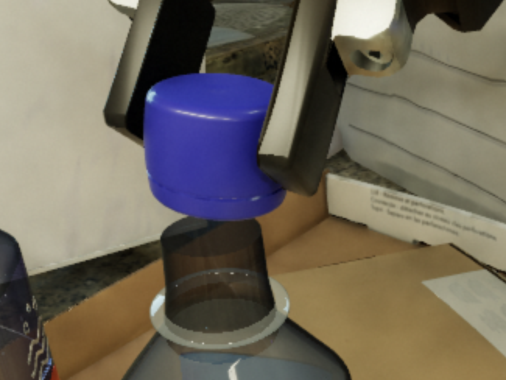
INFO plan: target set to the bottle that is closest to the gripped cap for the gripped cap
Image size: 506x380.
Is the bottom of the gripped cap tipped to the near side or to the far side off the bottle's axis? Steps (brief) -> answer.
If it were straight, the gripped cap would be seen about 68° from end-on
It's seen about 65° from end-on
Its top leans 68 - 65 = 3° to the near side, so its bottom points to the far side
So: Far side
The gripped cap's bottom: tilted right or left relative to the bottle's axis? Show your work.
Bottom at [217, 190]
20 mm back along its center line: [217, 98]
If it were straight, that would be at [202, 97]
The difference has a component of 15.0 px right
At about 4.95 px/mm, that's 15.0 / 4.95 = 3.0 mm
Its top leans asin(3.0 / 20) = 9° that way, so its bottom points left
So: Left
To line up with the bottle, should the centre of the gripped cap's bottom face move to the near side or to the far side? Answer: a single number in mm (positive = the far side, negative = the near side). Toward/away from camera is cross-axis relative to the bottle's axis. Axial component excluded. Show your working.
Bottom at [217, 190], bottle at [210, 232]
Gap along the axis ≈ 9.8 mm
Pushed straight on, it lands at [223, 232]
Its miss has a component of 1.9 px to the near side
Scale that way ≈ 2.01 px/mm
Offset = 1.9 / 2.01 = 0.9 mm
So: 0.9
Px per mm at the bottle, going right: 4.5
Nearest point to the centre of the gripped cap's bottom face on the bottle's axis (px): [204, 190]
